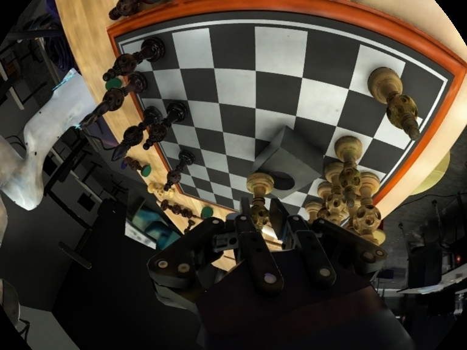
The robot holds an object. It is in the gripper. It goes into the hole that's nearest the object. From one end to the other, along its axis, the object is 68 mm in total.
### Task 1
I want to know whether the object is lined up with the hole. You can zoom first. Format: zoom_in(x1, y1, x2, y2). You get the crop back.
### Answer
zoom_in(210, 150, 310, 250)
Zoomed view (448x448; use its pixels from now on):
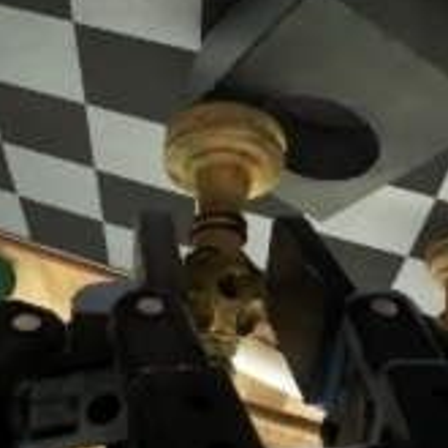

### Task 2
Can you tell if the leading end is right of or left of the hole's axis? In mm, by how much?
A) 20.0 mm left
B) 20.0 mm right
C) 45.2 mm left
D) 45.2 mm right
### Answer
A

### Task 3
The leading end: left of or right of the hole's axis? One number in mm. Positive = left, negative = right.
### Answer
20.0

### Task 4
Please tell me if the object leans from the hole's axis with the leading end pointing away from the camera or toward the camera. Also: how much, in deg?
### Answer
away, 4 deg

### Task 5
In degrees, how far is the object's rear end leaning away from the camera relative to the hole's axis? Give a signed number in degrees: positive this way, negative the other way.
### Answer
-4

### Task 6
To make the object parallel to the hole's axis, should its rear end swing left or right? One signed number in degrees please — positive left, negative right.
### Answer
13
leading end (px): [226, 138]
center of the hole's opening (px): [314, 140]
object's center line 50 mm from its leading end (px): [211, 335]
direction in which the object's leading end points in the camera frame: [0.14, -0.77, 0.63]
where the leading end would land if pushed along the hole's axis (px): [233, 117]
